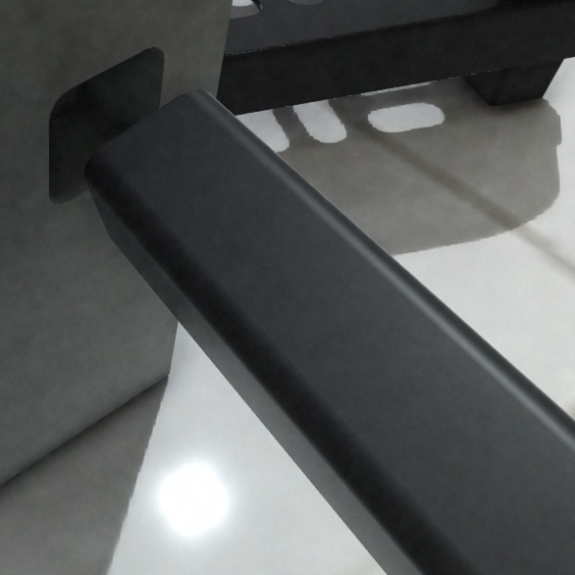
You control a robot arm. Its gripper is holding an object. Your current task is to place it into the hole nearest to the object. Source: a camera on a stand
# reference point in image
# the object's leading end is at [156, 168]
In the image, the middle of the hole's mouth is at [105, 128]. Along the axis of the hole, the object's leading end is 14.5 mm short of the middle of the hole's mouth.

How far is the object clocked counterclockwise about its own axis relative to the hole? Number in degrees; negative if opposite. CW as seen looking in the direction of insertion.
18
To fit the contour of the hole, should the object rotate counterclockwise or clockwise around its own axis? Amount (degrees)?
clockwise, 18°
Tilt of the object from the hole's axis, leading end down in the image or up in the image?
up
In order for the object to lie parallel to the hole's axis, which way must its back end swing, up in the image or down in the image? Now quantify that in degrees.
up, 7°
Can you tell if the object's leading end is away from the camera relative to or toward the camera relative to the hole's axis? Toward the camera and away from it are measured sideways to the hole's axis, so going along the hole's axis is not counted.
toward
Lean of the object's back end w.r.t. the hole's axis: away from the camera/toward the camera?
toward
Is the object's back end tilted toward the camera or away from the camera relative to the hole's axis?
toward
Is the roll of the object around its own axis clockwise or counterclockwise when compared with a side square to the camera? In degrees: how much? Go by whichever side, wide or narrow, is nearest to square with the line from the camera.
clockwise, 16°
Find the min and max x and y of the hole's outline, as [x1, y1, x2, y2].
[48, 38, 167, 212]
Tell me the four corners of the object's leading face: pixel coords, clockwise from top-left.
[75, 160], [204, 76], [228, 174], [113, 248]
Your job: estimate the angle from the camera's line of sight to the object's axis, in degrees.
50°
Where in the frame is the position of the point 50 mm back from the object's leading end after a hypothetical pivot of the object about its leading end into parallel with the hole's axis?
[424, 373]
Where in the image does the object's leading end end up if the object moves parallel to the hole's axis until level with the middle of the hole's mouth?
[96, 122]
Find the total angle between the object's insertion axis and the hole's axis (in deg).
12°
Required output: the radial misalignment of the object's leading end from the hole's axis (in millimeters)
3 mm
